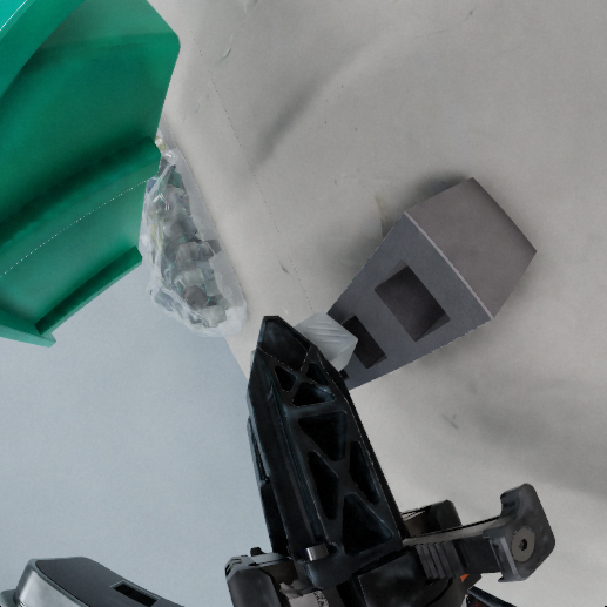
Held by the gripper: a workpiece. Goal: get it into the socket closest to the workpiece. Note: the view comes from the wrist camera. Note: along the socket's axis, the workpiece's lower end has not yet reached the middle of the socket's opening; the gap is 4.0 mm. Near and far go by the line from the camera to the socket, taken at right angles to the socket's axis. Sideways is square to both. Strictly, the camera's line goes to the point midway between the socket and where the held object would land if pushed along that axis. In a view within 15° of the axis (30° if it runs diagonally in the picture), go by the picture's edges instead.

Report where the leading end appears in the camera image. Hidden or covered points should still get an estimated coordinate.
(334, 337)

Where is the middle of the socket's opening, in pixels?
(360, 342)

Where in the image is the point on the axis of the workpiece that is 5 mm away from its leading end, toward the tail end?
(326, 343)

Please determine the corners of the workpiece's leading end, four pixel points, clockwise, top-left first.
(321, 308), (359, 338), (347, 365), (313, 336)

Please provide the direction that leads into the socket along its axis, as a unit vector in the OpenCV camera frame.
[0.78, -0.42, 0.46]

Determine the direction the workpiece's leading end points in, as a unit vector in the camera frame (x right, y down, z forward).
[0.70, -0.34, 0.62]

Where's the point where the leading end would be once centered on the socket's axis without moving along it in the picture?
(352, 347)

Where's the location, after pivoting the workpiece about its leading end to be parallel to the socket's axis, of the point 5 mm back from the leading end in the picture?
(325, 344)

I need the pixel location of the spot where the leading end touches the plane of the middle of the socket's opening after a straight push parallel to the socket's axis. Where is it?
(342, 332)

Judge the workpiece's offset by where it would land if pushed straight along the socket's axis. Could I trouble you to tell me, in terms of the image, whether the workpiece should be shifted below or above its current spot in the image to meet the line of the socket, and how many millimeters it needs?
Below, 7.3 mm

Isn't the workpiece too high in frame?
Yes

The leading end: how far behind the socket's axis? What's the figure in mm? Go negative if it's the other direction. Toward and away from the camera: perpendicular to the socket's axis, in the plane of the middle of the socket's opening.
6.8

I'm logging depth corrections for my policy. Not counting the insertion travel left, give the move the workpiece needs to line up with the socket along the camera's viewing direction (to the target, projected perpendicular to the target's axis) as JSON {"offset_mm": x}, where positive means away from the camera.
{"offset_mm": -6.8}

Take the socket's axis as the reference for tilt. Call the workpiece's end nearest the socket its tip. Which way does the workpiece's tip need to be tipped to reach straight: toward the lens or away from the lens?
Toward the lens, by 11°.

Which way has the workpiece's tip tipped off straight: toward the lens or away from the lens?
Away from the lens, by 11°.

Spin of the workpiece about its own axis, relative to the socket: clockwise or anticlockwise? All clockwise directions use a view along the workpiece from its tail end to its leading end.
Anticlockwise

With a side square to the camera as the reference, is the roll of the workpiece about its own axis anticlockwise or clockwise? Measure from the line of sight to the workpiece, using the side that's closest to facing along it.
Anticlockwise

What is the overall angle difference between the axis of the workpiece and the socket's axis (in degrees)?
11
